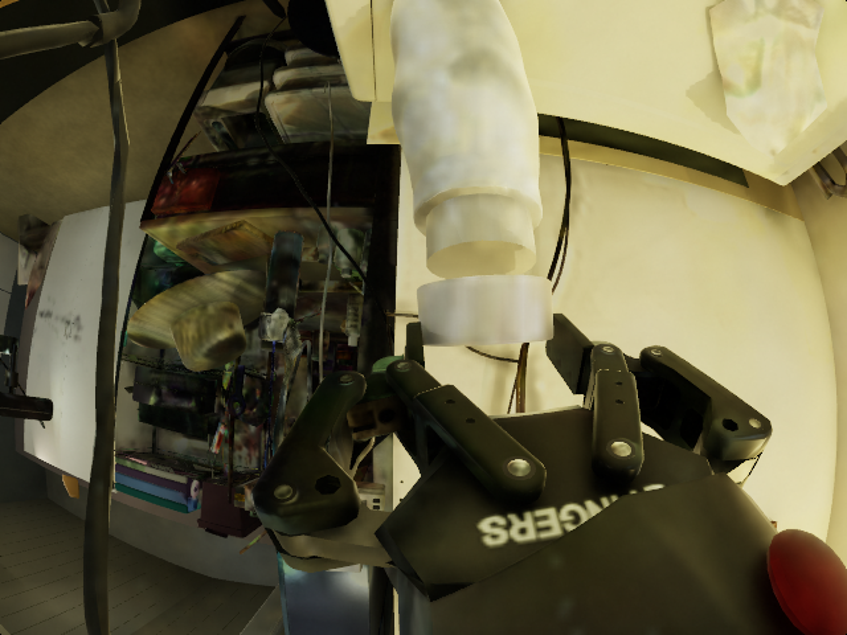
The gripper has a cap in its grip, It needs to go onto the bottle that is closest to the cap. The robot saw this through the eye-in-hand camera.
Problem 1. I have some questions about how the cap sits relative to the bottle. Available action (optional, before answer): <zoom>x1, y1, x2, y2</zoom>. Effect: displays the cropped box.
<zoom>400, 170, 610, 380</zoom>
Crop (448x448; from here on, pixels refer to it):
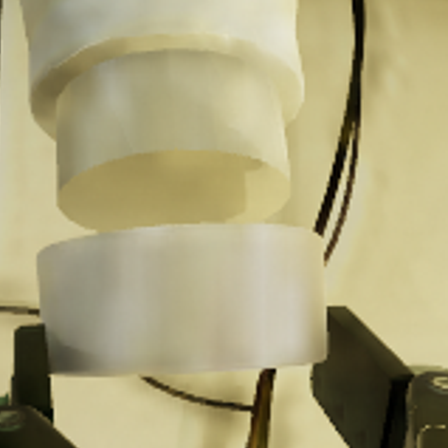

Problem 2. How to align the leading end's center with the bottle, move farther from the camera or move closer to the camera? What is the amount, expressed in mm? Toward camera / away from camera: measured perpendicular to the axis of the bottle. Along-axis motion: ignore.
farther, 11 mm

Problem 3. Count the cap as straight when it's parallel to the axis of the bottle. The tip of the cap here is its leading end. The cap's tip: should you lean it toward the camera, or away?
away

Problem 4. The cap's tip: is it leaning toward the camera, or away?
toward
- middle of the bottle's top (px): (175, 200)
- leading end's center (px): (179, 244)
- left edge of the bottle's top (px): (58, 208)
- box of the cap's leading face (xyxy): [35, 220, 320, 261]
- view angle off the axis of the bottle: 68 deg
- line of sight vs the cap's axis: 83 deg

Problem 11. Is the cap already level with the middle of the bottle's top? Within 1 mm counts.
no
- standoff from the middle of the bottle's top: 14 mm
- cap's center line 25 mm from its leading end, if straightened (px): (185, 359)
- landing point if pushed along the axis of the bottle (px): (175, 182)
